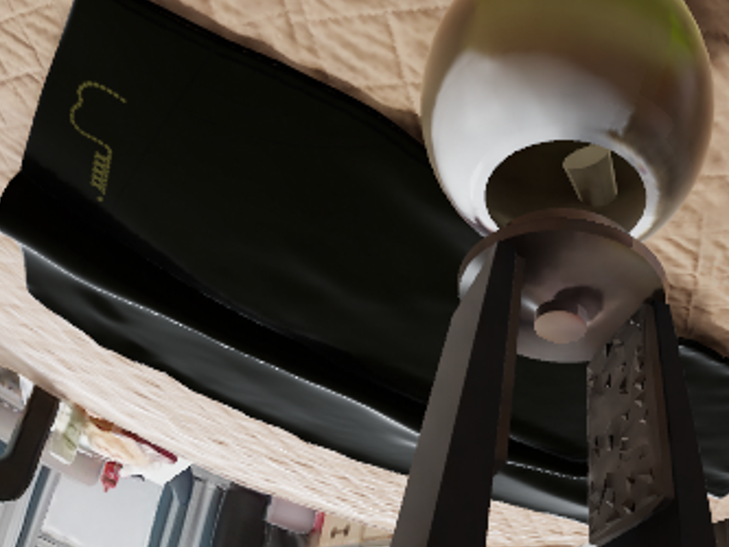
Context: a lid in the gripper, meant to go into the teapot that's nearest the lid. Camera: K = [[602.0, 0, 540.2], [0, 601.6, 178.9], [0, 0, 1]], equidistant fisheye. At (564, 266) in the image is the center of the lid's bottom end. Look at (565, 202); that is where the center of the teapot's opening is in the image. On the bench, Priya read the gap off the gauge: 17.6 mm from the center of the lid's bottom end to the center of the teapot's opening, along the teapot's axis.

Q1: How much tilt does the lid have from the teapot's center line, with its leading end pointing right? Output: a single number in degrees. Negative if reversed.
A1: 1
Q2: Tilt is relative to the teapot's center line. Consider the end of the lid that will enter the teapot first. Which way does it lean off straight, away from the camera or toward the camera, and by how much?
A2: Away from the camera, 5°
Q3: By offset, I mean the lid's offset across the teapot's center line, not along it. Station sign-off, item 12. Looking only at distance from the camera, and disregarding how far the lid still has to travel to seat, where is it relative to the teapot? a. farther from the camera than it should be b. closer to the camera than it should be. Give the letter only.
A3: a
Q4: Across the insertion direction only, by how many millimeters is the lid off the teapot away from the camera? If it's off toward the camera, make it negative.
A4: +3 mm
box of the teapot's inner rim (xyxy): [484, 139, 646, 254]
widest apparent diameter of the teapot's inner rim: 162 px
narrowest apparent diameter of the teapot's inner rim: 114 px
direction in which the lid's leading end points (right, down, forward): [0.07, -0.62, 0.78]
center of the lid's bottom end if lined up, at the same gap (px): (563, 258)
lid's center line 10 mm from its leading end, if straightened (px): (563, 302)
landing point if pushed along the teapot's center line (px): (565, 210)
